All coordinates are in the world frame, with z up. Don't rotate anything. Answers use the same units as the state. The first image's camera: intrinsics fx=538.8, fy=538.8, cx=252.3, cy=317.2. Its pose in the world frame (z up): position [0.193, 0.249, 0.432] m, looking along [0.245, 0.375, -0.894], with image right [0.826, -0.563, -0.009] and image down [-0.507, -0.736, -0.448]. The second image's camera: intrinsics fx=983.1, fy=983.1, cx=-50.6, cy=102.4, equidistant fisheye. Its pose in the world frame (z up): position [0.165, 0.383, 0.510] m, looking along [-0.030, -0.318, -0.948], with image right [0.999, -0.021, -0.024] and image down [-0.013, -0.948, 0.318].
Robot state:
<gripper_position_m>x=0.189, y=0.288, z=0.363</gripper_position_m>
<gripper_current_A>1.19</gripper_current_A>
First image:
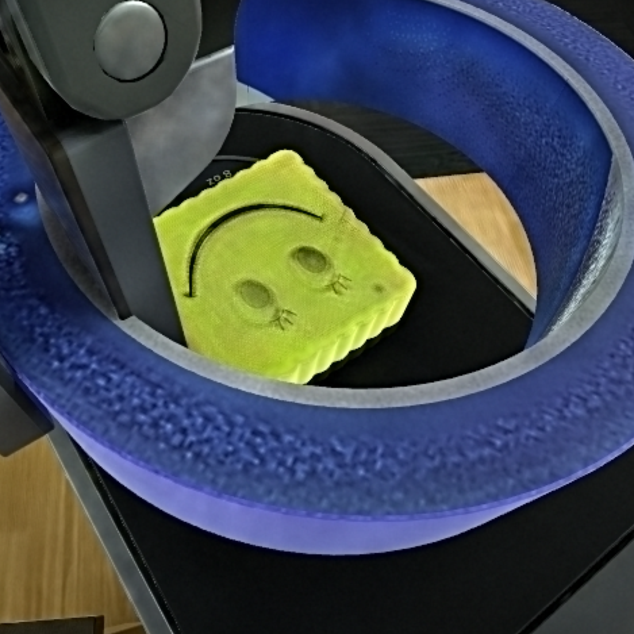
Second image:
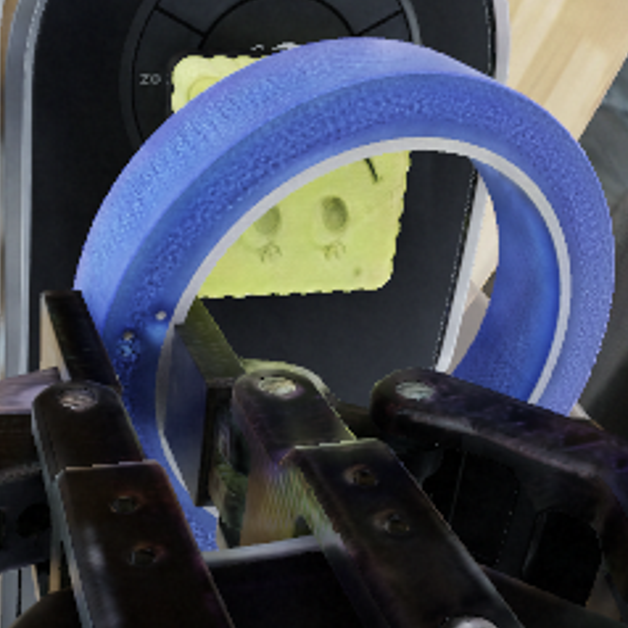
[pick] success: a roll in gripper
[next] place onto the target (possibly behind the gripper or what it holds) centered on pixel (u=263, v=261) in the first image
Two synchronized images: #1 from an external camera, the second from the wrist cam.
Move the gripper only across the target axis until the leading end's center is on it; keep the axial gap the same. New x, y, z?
x=0.187, y=0.301, z=0.363
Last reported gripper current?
1.19 A
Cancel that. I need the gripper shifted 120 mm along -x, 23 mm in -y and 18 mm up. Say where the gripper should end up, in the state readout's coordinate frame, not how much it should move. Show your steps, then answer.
Now at x=0.189, y=0.288, z=0.363
Move by x=-0.120, y=-0.023, z=0.018
x: 0.189 - 0.120 = 0.069
y: 0.288 - 0.023 = 0.265
z: 0.363 + 0.018 = 0.381
Final answer: x=0.069, y=0.265, z=0.381
